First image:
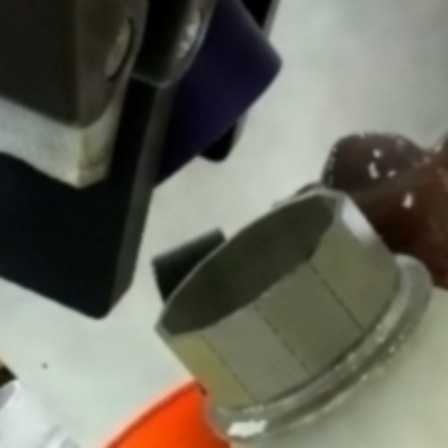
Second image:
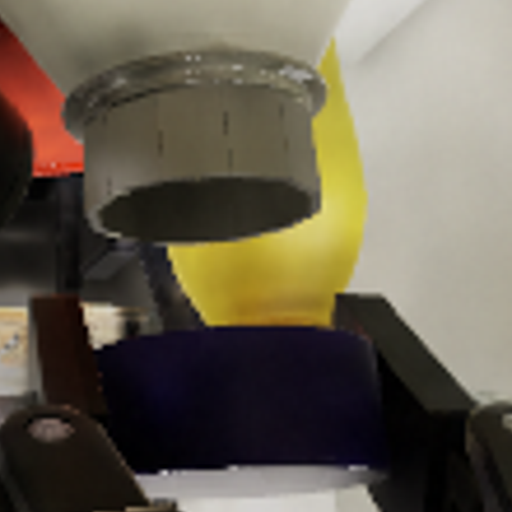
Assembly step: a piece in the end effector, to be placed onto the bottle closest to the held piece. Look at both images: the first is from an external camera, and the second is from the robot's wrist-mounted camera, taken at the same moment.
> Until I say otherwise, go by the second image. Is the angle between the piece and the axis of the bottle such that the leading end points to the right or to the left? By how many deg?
0°
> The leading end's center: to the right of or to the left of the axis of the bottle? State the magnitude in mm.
Right, 0.4 mm
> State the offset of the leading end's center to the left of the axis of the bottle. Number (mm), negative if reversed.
-0.4
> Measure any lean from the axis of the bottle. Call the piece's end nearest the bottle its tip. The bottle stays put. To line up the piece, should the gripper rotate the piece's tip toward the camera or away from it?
Rotate the tip 2° toward the camera.
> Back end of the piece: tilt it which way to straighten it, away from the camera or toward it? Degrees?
Away from the camera, 2°
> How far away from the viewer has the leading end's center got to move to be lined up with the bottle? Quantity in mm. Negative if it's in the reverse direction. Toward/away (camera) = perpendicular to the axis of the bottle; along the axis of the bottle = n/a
2.0
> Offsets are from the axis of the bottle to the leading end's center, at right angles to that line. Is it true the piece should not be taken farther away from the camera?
No
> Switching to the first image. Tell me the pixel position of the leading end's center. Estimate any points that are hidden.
[167, 148]
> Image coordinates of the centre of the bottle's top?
[245, 262]
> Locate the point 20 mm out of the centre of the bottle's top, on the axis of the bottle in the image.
[163, 161]
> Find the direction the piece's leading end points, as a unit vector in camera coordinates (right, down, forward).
[0.62, 0.76, 0.21]
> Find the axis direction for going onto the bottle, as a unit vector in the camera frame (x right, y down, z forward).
[0.64, 0.74, 0.19]
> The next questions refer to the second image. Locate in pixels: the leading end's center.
[220, 355]
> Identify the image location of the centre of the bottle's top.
[203, 213]
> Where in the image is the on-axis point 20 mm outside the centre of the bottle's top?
[217, 349]
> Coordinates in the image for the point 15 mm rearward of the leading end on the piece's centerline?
[232, 470]
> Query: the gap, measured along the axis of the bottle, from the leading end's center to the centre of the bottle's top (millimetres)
21.2 mm
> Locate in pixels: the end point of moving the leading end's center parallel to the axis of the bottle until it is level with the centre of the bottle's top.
[205, 209]
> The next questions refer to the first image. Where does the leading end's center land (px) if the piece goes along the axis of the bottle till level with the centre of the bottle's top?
[255, 257]
